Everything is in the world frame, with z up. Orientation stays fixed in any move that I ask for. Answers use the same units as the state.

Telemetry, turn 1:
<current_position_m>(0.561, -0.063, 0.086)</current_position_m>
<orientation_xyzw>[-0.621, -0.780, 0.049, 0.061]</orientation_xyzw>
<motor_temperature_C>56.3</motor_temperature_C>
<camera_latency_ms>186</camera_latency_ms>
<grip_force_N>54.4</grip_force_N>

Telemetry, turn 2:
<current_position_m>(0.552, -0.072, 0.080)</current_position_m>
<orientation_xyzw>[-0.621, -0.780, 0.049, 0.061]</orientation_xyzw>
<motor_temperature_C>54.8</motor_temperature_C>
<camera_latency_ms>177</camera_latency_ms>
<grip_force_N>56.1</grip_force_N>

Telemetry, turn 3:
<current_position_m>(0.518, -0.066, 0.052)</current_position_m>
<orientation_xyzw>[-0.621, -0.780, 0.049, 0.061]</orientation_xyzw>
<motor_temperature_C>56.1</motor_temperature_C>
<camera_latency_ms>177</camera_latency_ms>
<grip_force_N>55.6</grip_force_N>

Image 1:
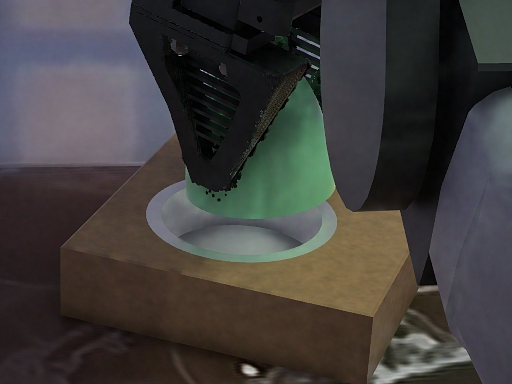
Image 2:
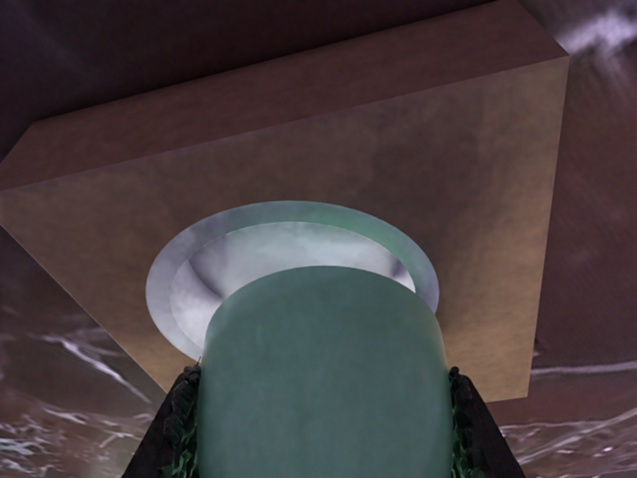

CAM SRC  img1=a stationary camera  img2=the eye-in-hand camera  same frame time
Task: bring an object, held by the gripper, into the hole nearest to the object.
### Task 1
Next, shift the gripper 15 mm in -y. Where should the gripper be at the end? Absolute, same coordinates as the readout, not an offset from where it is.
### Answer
(0.518, -0.081, 0.052)
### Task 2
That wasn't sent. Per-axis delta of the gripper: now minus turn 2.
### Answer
(-0.034, 0.006, -0.028)
